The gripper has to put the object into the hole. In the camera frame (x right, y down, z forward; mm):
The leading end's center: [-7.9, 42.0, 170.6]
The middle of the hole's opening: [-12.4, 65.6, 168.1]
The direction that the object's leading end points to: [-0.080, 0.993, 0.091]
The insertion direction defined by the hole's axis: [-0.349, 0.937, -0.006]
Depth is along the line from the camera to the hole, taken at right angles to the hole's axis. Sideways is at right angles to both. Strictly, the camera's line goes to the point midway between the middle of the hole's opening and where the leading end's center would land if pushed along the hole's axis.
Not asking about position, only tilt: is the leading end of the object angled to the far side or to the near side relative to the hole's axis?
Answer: Far side
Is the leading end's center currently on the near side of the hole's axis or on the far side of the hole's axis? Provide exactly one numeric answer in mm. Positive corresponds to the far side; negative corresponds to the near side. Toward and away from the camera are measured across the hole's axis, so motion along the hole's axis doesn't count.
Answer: 2
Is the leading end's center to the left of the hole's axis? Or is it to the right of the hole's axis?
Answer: Left
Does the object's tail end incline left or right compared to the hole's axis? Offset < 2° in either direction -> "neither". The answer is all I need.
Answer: Left
